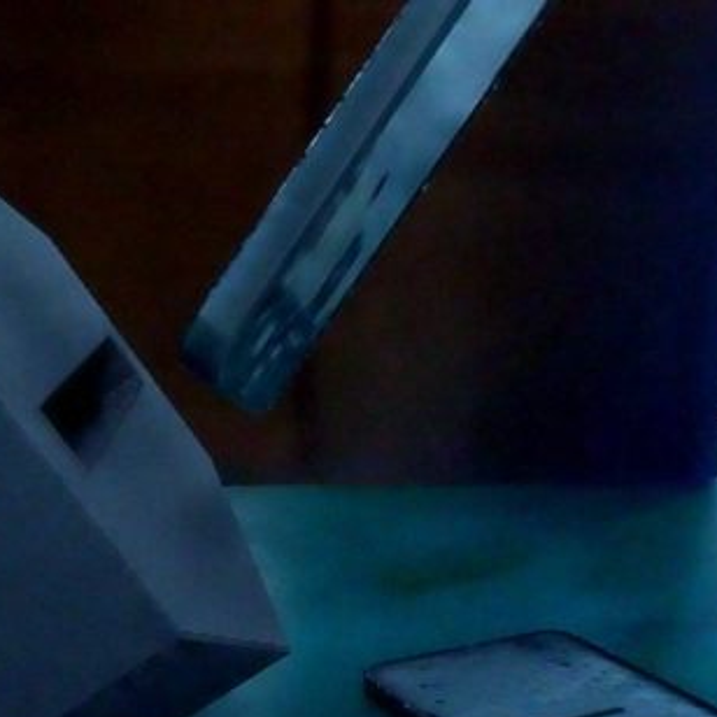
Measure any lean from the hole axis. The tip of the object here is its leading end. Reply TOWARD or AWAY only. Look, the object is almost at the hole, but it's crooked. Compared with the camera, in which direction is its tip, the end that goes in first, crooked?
TOWARD

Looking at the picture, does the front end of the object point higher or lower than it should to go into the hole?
lower

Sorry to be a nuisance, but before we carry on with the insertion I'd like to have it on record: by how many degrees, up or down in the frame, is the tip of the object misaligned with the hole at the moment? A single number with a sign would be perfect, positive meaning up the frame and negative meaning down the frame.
-20°

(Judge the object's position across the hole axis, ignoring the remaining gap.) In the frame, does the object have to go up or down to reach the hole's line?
It has to go up in the frame.

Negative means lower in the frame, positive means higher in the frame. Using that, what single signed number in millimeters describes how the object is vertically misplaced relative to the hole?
-13.4 mm
